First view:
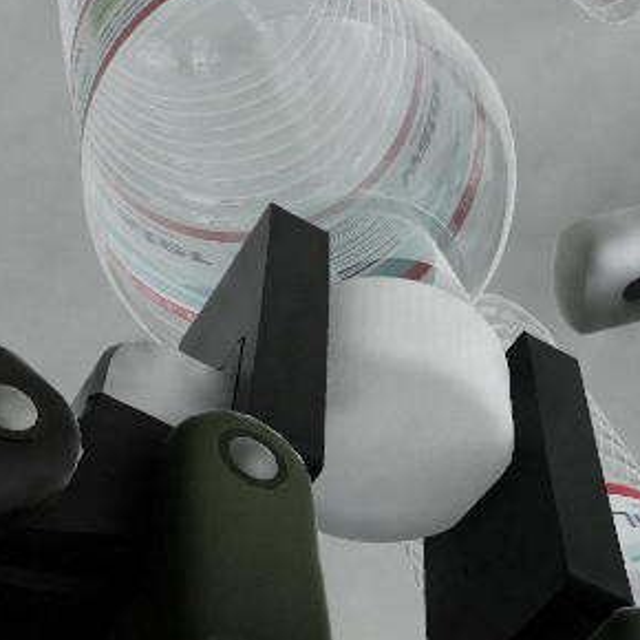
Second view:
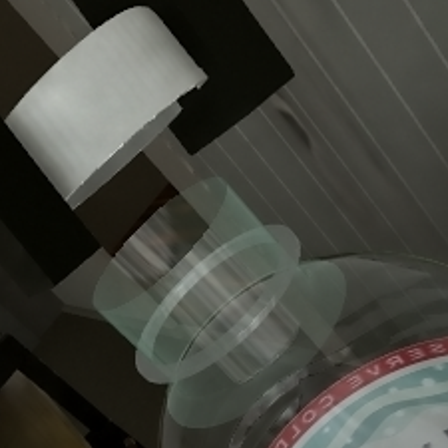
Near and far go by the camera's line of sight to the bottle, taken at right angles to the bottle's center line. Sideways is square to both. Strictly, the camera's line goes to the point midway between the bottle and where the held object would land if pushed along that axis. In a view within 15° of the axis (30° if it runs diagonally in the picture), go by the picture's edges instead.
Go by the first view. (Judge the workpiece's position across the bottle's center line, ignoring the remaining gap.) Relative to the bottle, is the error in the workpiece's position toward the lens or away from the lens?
Toward the lens

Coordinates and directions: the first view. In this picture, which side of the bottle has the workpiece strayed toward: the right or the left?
It has strayed toward the left.

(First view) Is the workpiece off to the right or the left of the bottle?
It's off to the left.

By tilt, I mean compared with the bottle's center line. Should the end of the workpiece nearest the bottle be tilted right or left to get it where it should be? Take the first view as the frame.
left
